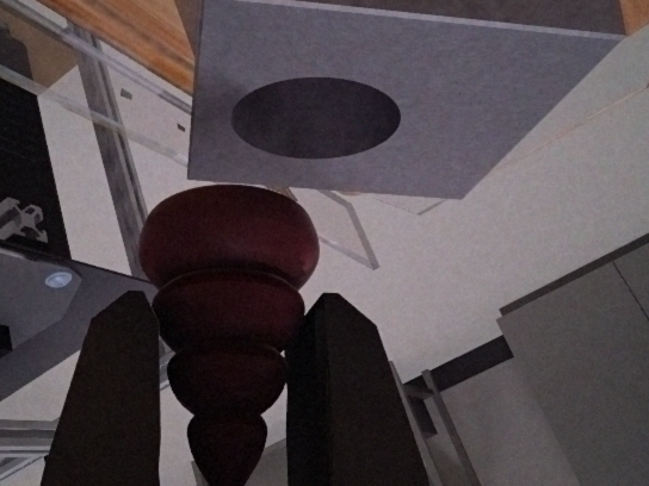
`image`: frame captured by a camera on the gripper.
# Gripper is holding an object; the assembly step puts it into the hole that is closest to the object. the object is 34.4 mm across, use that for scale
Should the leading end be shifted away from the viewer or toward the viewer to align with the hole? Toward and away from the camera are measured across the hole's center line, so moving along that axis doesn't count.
Away

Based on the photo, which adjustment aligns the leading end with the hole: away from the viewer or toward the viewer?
Away

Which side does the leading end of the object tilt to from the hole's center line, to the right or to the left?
Left

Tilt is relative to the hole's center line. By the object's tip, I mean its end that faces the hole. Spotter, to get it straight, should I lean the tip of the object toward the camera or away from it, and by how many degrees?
Toward the camera, 8°
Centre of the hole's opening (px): [315, 122]
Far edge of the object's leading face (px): [233, 252]
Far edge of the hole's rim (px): [310, 159]
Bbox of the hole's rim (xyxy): [230, 77, 400, 158]
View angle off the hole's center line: 61 degrees
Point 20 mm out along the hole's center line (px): [315, 207]
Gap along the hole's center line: 25.6 mm
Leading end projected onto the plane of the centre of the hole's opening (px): [234, 103]
